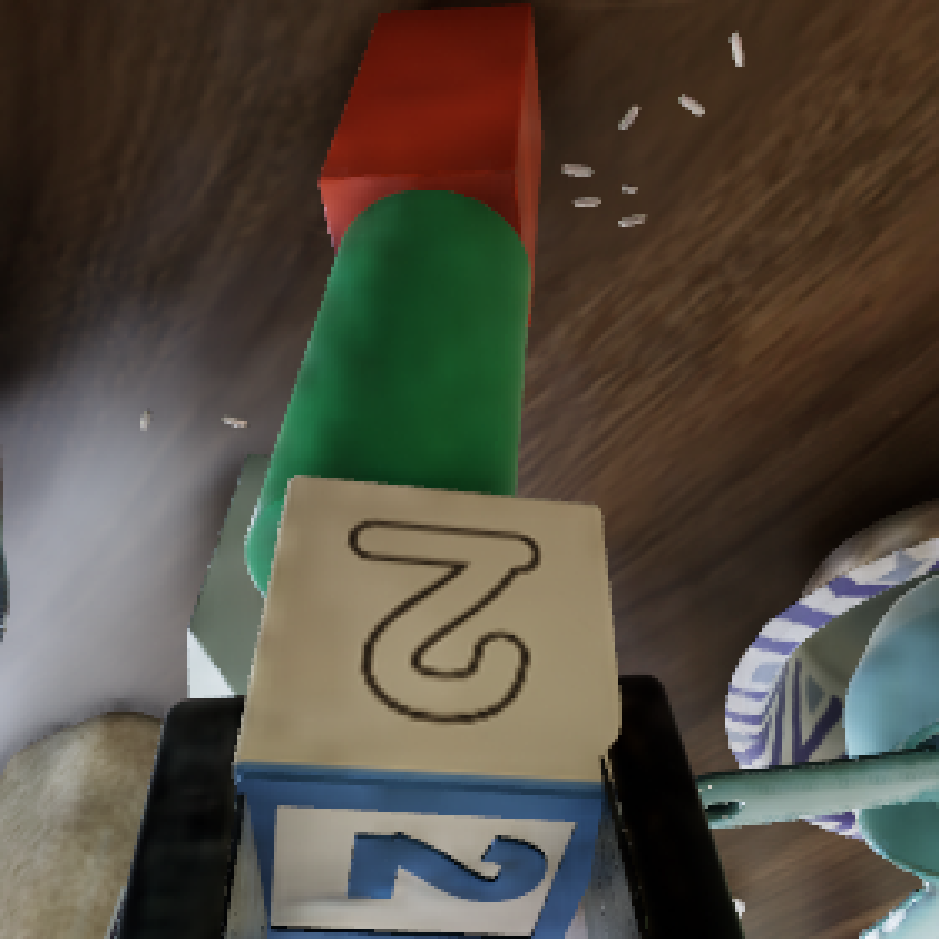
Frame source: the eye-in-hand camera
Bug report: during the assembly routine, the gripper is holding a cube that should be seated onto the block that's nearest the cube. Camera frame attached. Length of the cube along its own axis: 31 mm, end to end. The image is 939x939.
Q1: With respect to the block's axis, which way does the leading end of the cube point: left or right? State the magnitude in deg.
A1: 4 deg left

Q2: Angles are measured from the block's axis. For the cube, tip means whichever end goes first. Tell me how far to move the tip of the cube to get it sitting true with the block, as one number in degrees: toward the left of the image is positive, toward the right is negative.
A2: -4°

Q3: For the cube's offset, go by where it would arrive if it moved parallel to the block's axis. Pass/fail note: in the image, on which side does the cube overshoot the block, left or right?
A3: Right

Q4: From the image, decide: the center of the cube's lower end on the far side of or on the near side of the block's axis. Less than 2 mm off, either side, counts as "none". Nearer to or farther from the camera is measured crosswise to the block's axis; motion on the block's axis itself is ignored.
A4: near side

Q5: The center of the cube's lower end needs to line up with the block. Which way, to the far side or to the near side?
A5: far side

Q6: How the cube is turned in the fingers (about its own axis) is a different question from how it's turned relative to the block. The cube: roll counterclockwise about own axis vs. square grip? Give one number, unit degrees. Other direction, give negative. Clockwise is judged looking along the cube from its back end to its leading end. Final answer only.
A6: -6

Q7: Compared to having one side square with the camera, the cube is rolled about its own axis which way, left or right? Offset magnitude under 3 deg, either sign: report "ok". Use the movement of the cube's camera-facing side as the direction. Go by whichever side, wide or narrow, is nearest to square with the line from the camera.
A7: right

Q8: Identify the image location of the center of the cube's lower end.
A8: [431, 583]

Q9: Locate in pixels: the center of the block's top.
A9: [376, 577]

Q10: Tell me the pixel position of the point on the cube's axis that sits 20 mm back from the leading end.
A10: [422, 758]

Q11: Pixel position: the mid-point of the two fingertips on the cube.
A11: [419, 754]

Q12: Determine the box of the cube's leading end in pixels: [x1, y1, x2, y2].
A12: [279, 469, 603, 677]

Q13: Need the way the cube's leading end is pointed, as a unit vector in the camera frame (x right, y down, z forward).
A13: [-0.04, -0.64, 0.77]

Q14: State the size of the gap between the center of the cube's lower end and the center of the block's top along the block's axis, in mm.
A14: 2

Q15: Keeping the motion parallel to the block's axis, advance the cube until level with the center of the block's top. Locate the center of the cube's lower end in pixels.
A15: [433, 566]
